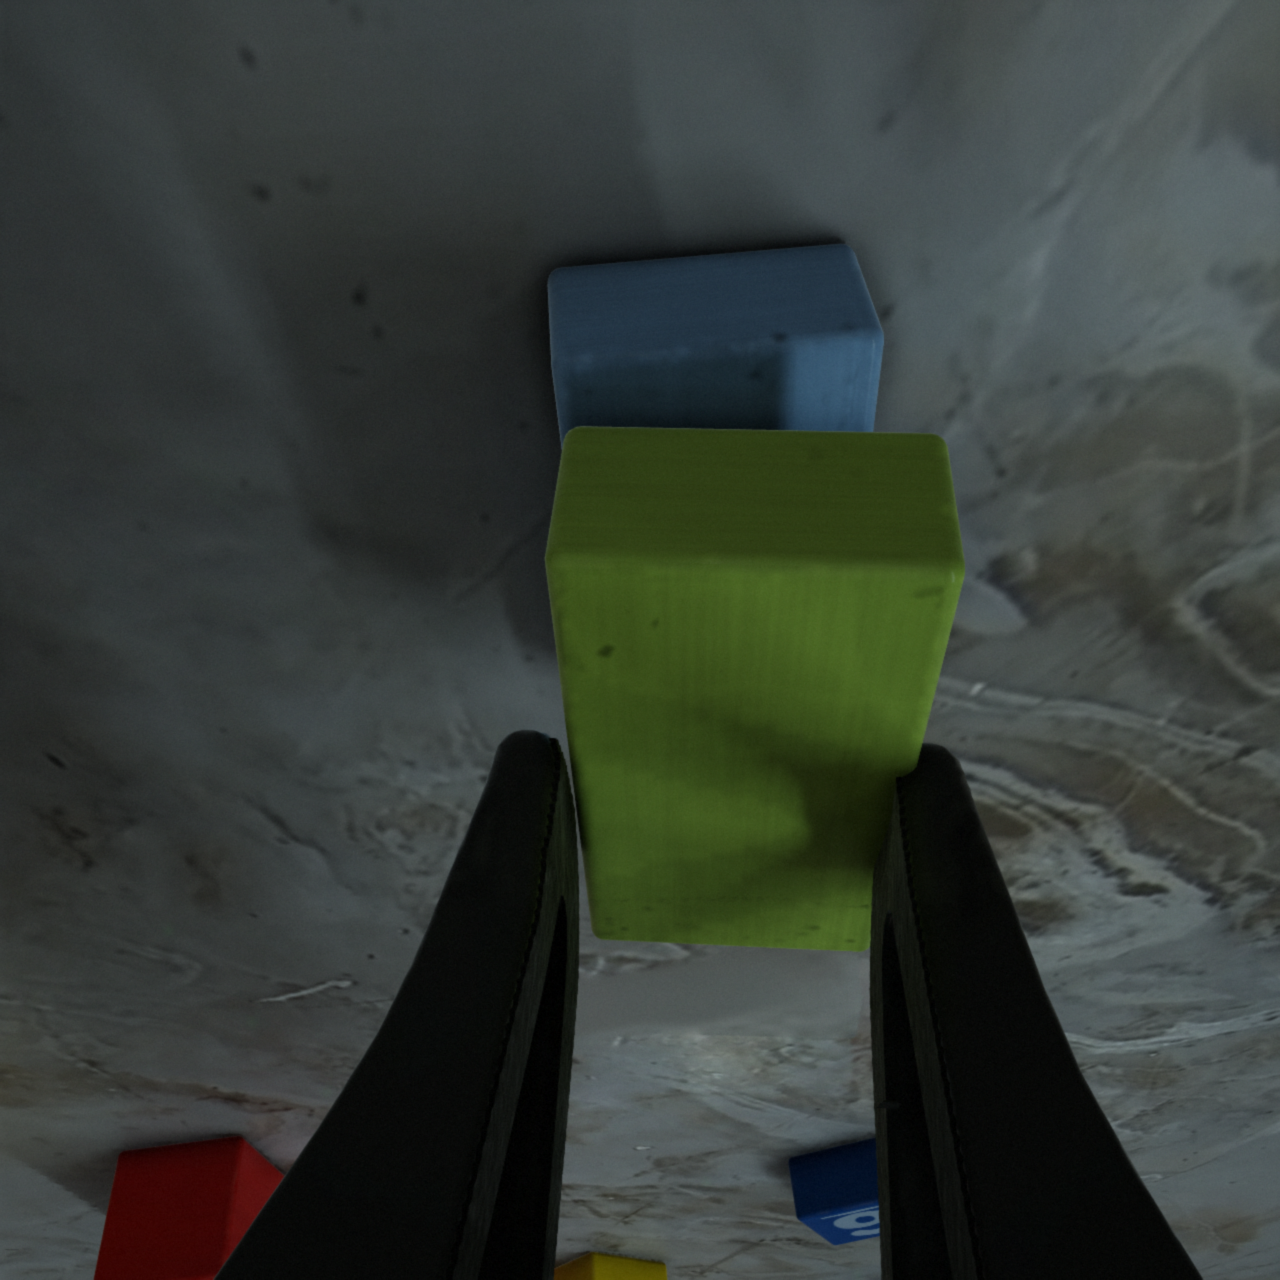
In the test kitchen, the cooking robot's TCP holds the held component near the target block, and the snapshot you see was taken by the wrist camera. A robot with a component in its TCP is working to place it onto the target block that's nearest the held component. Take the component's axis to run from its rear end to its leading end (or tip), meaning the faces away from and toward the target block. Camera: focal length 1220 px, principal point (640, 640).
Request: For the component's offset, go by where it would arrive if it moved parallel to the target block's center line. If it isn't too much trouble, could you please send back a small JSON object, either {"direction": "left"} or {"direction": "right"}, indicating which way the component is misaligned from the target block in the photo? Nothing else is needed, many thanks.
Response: {"direction": "right"}
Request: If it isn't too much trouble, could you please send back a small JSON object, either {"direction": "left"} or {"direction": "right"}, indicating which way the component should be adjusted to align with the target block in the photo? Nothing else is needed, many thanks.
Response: {"direction": "left"}
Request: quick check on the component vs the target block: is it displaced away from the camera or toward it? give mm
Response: toward the camera, 2.6 mm
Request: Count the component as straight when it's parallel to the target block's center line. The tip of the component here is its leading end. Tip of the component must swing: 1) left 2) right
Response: 1
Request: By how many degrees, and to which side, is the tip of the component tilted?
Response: 8° to the right
